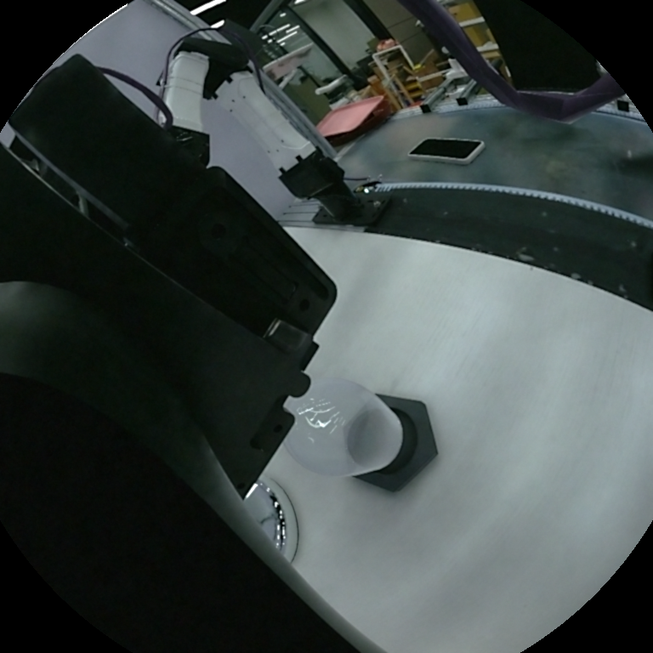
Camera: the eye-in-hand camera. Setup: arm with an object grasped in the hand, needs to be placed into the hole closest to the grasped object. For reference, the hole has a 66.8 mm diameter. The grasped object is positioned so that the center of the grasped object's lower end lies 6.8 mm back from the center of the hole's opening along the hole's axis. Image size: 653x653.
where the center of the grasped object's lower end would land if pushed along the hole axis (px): [375, 438]
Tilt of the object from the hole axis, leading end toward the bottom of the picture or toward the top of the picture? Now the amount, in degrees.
0°
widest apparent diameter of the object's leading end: 65 px
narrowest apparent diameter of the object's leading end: 55 px
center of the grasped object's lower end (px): [372, 438]
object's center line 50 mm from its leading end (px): [341, 428]
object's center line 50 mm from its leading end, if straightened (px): [343, 430]
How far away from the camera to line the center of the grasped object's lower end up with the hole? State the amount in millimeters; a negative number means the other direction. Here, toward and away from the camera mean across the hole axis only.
-9.1
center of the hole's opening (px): [384, 440]
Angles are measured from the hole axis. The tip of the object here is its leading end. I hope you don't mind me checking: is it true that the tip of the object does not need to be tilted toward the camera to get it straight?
Yes
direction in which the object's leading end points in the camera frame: [0.63, 0.47, 0.62]
